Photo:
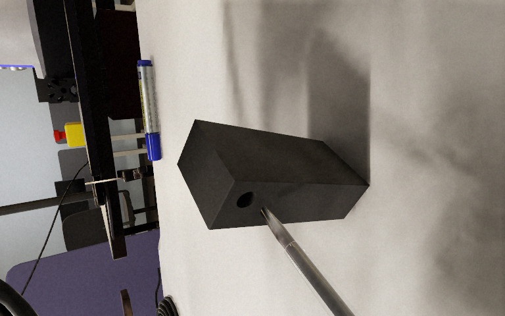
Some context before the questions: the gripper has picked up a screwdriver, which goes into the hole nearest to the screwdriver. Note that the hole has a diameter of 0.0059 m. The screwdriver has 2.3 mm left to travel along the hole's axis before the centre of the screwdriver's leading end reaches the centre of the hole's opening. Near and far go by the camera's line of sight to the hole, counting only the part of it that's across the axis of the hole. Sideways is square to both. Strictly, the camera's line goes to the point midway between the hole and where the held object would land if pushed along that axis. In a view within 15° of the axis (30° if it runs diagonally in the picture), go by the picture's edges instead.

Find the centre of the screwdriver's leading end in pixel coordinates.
[262, 209]
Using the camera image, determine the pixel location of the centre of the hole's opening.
[246, 199]
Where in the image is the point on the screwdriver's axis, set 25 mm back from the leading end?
[320, 284]
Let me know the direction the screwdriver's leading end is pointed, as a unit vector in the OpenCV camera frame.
[-0.50, -0.57, 0.65]
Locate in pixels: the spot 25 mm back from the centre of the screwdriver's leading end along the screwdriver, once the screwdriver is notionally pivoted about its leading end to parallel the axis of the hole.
[315, 288]
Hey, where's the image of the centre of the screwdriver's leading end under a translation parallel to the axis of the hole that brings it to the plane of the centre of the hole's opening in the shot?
[258, 203]
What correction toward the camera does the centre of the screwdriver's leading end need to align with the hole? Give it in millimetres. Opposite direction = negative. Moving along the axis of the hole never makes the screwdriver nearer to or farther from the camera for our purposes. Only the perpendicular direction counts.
5
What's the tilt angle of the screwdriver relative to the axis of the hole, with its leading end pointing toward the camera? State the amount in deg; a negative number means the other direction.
-0.4
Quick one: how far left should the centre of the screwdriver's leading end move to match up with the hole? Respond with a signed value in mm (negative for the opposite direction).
2
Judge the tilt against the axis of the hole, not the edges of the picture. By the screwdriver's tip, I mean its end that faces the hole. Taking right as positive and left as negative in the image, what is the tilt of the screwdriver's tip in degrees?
-3.3°
